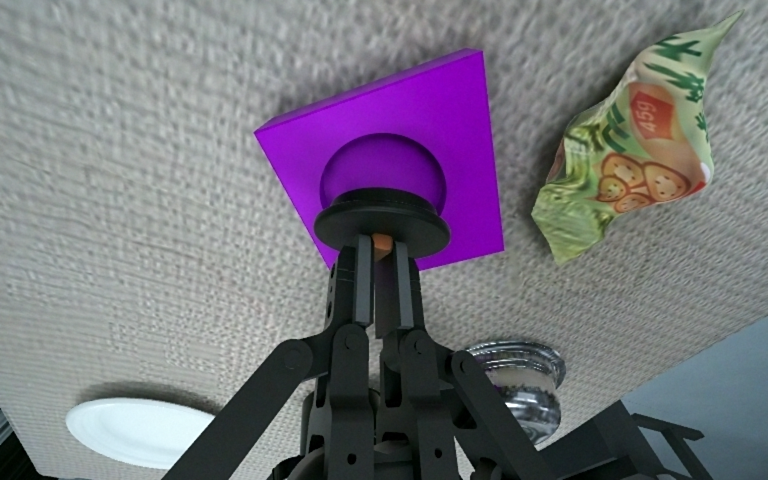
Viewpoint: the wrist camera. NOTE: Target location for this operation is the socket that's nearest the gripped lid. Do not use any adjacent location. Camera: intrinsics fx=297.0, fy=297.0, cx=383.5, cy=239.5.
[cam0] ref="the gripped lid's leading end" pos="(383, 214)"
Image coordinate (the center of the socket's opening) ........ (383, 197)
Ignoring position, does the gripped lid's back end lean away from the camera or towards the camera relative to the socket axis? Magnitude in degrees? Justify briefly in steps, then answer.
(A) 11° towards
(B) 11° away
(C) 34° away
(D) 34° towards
If it were straight, the gripped lid would be seen about 30° from end-on
It's seen about 64° from end-on
Its back end leans 64 - 30 = 34° away from the camera, so its leading end points towards the camera
Answer: C

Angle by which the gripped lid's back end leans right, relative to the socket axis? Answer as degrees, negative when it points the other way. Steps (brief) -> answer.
Leading end at (383, 214)
10 mm back along its center line: (381, 235)
If it were straight, that would be at (383, 226)
The difference has a component of 1.7 px left
At about 2.31 px/mm, that's 1.7 / 2.31 = 0.7 mm
Its back end leans asin(0.7 / 10) = 4° that way, so its leading end points right
Answer: -4

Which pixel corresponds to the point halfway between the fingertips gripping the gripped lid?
(374, 262)

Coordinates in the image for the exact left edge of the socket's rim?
(319, 197)

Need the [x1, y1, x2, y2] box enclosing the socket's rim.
[319, 133, 446, 248]

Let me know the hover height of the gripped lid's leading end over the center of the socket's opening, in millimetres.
15.5

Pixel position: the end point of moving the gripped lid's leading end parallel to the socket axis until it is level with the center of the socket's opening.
(383, 199)
